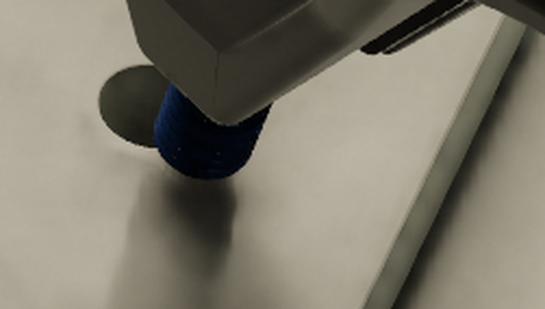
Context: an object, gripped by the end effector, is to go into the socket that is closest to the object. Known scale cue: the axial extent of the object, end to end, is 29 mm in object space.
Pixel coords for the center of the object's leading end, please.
(202, 139)
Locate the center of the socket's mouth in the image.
(153, 105)
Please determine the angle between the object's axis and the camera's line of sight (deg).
36
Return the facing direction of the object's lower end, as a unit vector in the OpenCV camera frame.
[-0.25, 0.53, 0.81]
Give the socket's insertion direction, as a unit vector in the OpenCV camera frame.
[-0.14, 0.65, 0.75]
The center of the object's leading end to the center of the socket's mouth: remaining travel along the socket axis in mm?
3.2 mm
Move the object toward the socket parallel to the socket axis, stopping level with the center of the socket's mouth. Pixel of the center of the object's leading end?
(197, 165)
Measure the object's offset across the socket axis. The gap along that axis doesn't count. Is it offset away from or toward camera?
Toward
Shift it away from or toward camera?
Away
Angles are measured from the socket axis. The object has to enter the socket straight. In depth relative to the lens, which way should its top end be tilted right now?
Away from the lens
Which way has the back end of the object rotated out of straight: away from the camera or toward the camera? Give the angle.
Toward the camera, 7°
